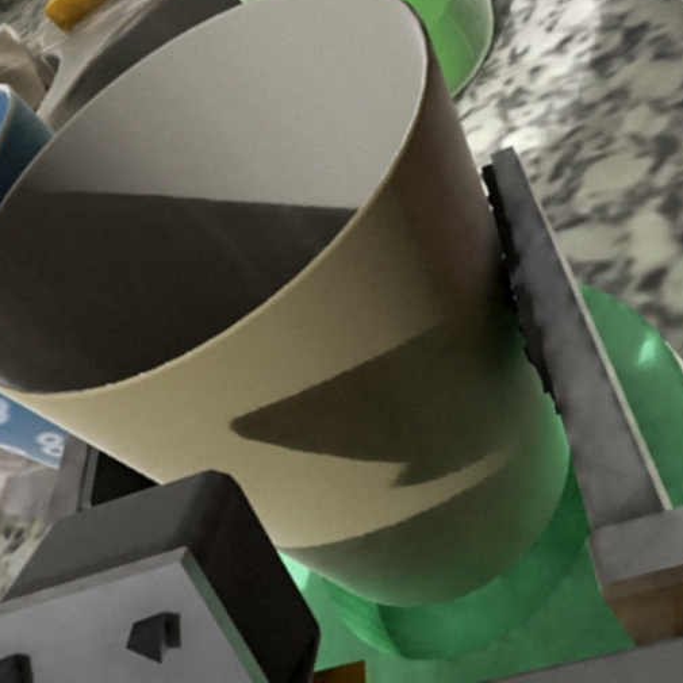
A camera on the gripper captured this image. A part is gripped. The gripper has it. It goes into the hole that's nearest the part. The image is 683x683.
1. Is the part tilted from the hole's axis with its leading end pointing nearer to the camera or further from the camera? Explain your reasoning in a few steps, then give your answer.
Leading end at (430, 469)
50 mm back along its center line: (314, 329)
If it were straight, that would be at (272, 347)
The difference has a component of 18.0 px nearer to the camera
At about 3.14 px/mm, that's 18.0 / 3.14 = 5.7 mm
Its rear end leans asin(5.7 / 50) = 7° that way, so its leading end points further from the camera
Final answer: further

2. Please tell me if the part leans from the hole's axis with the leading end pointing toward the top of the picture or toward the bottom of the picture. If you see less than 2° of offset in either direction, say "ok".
down
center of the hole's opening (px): (446, 487)
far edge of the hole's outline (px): (360, 420)
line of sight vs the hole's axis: 43°
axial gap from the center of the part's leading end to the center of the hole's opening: 7.4 mm
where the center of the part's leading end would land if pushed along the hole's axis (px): (450, 484)
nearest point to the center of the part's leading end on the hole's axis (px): (426, 472)
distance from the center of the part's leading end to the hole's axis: 1.1 mm
